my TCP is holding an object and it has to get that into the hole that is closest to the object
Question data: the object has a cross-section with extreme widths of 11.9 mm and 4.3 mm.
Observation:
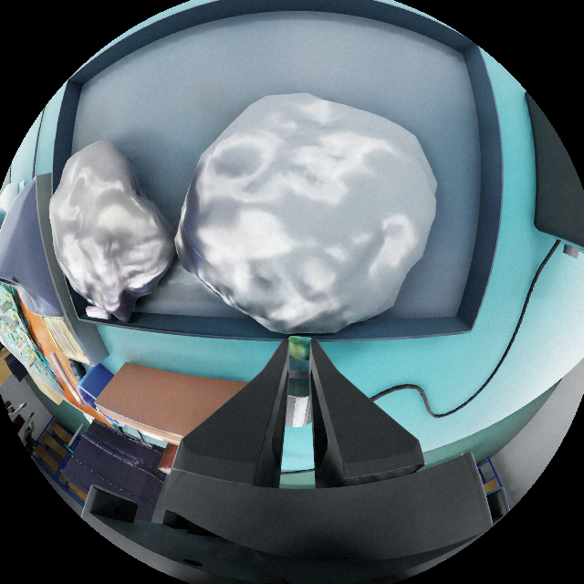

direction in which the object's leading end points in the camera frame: [-0.04, 0.91, 0.41]
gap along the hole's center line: 13.4 mm
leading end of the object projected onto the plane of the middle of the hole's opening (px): [297, 375]
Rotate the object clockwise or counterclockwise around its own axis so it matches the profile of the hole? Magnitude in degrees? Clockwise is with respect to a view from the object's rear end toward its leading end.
5.9 deg counterclockwise
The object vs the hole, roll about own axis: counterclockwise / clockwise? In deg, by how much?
5.9 deg clockwise
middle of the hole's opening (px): [298, 374]
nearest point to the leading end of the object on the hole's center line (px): [300, 357]
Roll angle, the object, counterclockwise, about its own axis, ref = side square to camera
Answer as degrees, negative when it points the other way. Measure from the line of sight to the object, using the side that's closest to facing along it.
-3.1
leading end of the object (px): [299, 358]
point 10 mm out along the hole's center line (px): [299, 362]
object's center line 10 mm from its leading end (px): [300, 343]
